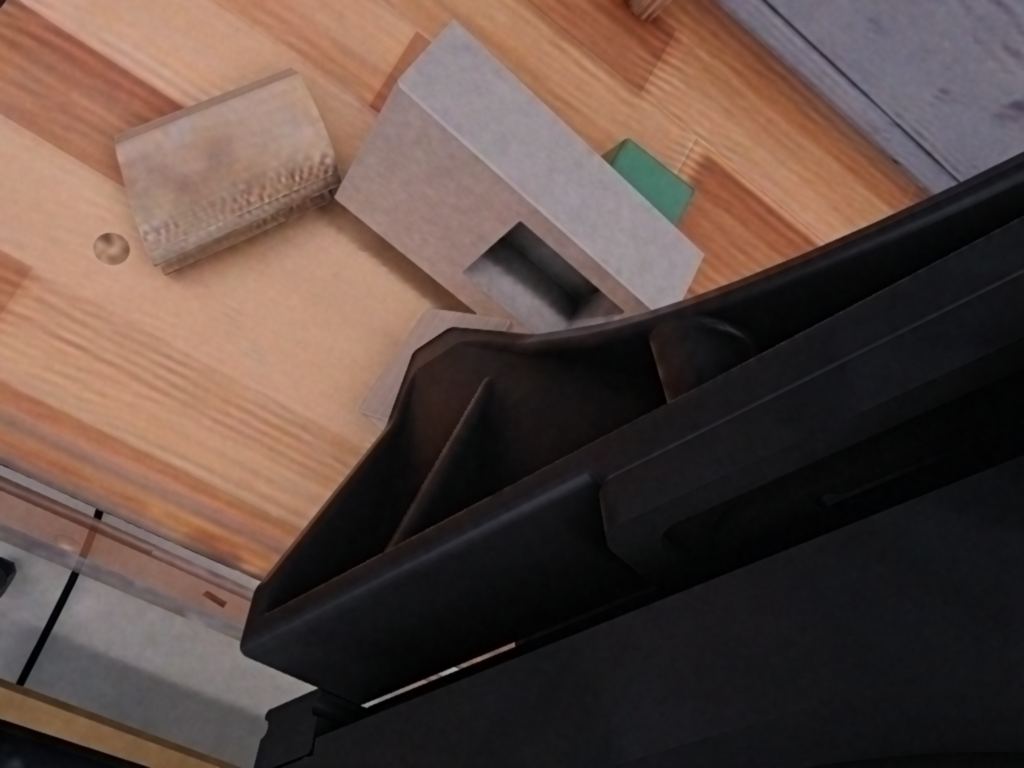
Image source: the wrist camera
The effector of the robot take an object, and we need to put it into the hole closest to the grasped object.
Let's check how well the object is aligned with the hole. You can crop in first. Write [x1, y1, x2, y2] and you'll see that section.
[410, 140, 750, 480]
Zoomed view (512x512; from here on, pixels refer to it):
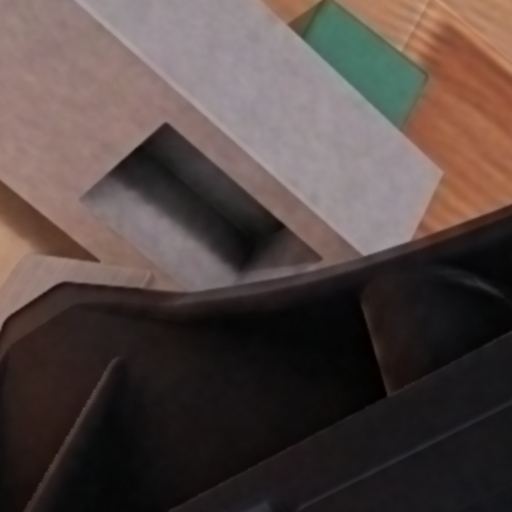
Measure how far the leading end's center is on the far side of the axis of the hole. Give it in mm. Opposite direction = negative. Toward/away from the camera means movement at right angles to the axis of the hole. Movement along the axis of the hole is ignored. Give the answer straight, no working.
-2
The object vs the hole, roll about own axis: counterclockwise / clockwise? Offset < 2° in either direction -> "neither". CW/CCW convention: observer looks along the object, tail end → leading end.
clockwise
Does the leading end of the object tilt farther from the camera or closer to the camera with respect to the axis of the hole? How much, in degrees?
9° closer
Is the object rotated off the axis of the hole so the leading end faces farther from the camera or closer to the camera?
closer
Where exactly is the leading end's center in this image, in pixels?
(140, 318)
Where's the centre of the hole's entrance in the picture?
(193, 227)
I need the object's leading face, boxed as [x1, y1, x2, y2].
[24, 250, 258, 387]
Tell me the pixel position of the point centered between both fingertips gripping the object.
(105, 362)
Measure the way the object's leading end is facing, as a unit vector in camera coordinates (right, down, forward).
[0.50, -0.82, 0.29]
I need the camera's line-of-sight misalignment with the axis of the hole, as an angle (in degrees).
56
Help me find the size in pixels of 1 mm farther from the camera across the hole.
3.4
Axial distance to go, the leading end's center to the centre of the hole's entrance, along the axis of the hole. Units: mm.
21 mm
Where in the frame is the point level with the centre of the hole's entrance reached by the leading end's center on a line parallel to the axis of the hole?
(199, 223)
